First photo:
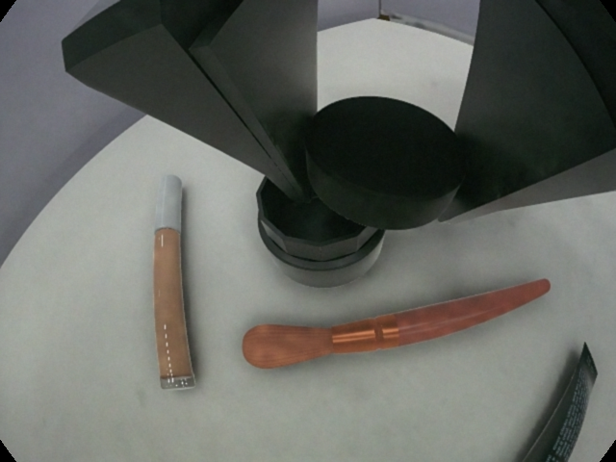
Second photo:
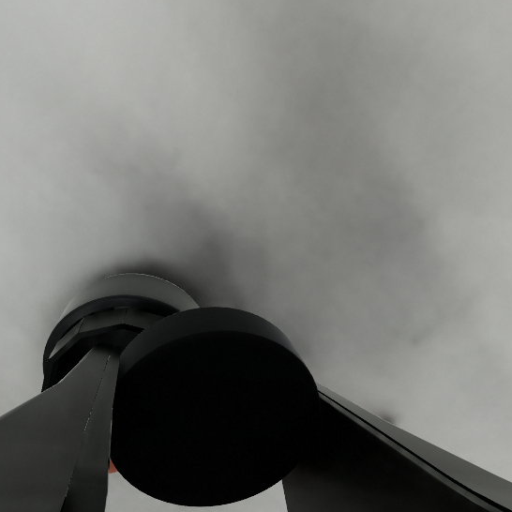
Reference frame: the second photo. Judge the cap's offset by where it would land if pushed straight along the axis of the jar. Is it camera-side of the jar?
Yes.

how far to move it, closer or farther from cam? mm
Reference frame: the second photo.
farther, 5 mm

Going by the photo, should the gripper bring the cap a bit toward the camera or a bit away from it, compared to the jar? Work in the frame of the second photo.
A bit away from the camera, 5 mm.

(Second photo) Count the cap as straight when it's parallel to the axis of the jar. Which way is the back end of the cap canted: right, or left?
It's canted right.

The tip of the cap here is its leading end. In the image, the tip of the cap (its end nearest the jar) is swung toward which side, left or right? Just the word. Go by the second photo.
left

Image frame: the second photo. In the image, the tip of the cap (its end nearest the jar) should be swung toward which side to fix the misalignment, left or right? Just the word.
right

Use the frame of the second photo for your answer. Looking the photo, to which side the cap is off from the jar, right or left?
Right

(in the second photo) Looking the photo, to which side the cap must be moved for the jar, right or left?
Left
